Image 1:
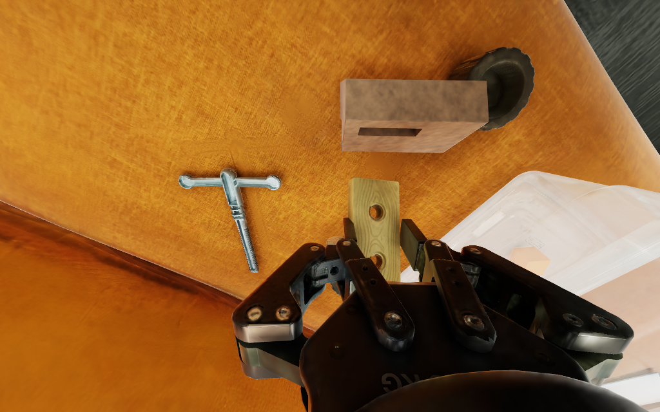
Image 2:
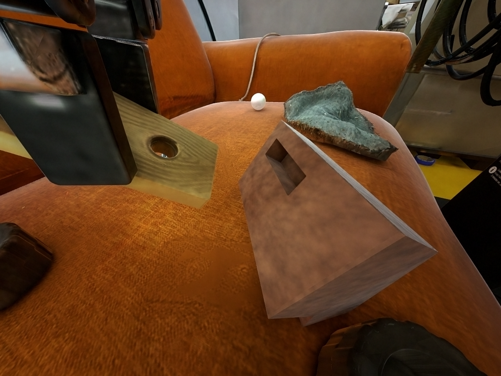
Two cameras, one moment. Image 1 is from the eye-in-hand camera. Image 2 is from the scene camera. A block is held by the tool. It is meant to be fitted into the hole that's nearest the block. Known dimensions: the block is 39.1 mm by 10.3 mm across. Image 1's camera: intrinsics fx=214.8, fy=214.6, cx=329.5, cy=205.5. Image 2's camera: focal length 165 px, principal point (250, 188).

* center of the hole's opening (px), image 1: (388, 132)
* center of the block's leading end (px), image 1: (373, 180)
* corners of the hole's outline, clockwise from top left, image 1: (359, 127), (422, 128), (415, 136), (357, 135)
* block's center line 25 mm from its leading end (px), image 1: (373, 212)
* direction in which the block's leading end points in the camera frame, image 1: [0.02, -0.99, 0.12]
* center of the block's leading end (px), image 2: (211, 174)
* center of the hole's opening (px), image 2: (281, 162)
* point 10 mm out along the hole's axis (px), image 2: (266, 154)
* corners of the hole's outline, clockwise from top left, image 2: (276, 138), (306, 176), (287, 196), (265, 154)
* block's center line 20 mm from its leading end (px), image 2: (173, 158)
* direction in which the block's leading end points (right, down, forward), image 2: [0.81, 0.34, 0.48]
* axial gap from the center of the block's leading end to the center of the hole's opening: 28.1 mm
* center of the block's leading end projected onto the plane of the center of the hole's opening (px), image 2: (253, 190)
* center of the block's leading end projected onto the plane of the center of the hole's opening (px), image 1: (373, 146)

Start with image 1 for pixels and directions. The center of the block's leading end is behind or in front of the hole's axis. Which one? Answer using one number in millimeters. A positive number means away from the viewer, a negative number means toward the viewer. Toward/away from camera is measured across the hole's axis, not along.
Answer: 24.0

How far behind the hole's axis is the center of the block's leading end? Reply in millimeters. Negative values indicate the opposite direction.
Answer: 24.0

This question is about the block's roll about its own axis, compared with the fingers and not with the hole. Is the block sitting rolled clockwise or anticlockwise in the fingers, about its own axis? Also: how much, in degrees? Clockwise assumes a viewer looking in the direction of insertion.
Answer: clockwise, 18°

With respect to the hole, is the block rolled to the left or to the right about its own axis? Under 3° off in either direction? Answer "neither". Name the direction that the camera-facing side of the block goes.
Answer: right
